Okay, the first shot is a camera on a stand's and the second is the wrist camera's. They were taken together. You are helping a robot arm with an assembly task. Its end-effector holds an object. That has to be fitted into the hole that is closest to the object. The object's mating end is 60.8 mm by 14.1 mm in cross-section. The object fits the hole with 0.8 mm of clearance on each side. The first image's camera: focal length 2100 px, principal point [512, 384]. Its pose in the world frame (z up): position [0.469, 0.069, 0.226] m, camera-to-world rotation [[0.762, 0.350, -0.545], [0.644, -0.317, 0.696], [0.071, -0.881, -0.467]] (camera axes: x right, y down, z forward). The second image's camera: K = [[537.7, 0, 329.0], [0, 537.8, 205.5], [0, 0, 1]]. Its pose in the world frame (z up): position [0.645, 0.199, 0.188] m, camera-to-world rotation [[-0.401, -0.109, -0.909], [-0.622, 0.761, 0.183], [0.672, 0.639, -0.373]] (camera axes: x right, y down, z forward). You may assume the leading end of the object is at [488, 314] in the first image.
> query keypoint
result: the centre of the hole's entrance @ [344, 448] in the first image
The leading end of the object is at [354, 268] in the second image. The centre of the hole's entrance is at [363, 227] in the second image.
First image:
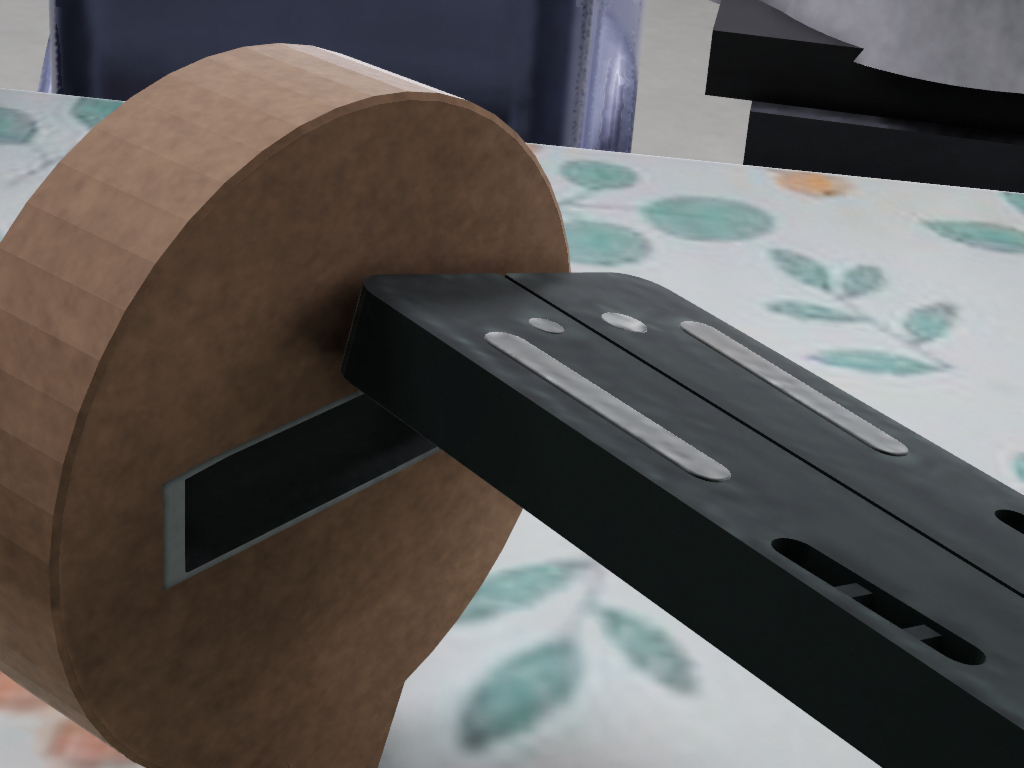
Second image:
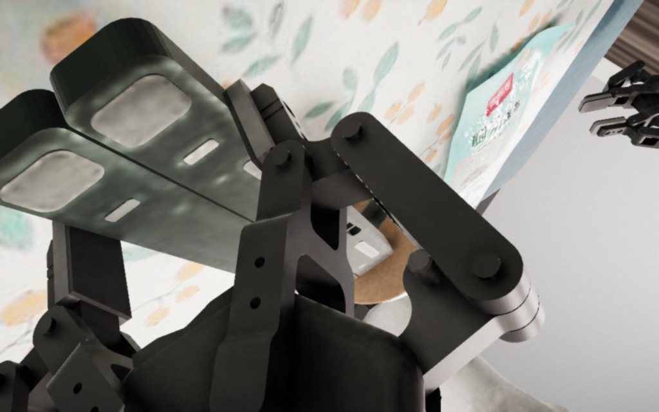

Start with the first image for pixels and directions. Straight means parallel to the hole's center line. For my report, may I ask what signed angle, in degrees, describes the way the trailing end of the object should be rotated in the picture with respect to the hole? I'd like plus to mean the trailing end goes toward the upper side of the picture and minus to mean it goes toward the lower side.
+7°
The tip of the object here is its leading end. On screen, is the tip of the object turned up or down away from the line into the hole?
up
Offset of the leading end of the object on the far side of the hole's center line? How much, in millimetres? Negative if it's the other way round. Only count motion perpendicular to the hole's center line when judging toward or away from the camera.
10.5
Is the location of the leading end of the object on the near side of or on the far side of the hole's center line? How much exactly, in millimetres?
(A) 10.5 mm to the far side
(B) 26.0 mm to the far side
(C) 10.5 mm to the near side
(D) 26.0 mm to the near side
A
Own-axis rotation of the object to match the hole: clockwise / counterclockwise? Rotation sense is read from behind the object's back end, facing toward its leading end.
counterclockwise
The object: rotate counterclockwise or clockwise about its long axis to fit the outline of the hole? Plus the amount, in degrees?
counterclockwise, 13°
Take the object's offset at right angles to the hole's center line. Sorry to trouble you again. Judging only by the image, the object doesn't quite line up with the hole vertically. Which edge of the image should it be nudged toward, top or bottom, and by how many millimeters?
Bottom, 27.2 mm
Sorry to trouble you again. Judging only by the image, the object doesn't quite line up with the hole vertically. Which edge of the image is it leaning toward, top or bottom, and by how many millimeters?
Top, 27.2 mm
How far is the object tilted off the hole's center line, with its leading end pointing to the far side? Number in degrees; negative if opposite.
7
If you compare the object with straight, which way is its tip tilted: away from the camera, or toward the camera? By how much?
Away from the camera, 7 degrees
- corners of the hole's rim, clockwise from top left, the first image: [185, 476], [486, 337], [479, 425], [185, 573]
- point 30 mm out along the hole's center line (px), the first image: [498, 527]
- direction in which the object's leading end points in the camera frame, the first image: [-0.64, -0.43, 0.63]
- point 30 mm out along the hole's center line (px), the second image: [347, 224]
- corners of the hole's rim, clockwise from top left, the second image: [383, 187], [399, 201], [343, 267], [328, 252]
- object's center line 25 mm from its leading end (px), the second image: [344, 262]
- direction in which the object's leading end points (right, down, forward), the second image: [0.32, 0.25, 0.91]
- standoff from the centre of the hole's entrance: 5.7 mm
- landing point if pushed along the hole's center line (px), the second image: [357, 268]
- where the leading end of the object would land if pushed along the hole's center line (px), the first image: [459, 302]
